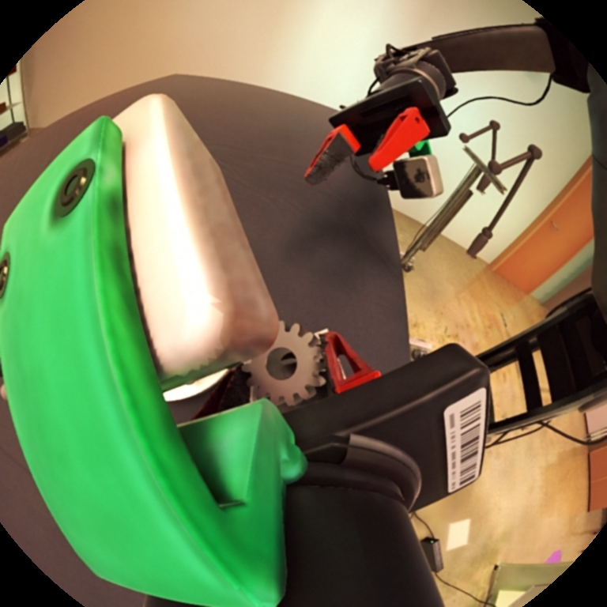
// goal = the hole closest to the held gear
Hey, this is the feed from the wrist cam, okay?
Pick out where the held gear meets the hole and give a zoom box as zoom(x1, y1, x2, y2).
zoom(180, 250, 420, 490)
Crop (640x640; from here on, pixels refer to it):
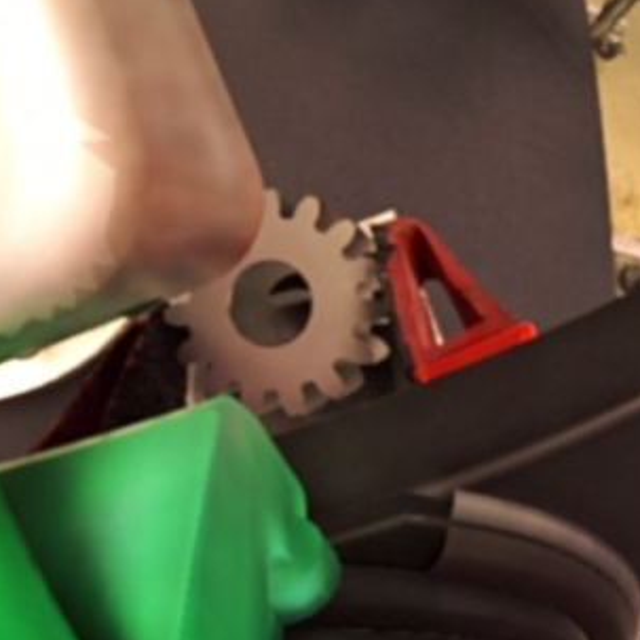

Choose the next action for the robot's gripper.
Tilt the held gear's back end 6 degrees toward the top of the picture, pivoting on its leading end. Shift the held gear 2.6 mm to the left and 16.9 mm toward the bottom of the picture. Then slide it straight in.
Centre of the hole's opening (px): (296, 385)
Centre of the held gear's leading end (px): (300, 307)
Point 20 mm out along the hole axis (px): (270, 382)
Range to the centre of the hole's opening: 15.6 cm
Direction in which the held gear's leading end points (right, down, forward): [0.18, 0.26, 0.95]

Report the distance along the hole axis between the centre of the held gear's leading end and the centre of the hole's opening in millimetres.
Can't tell exactly when looking along the axis: about 0 to 10 mm. A look from the side would settle it.
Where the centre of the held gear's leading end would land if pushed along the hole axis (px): (308, 311)
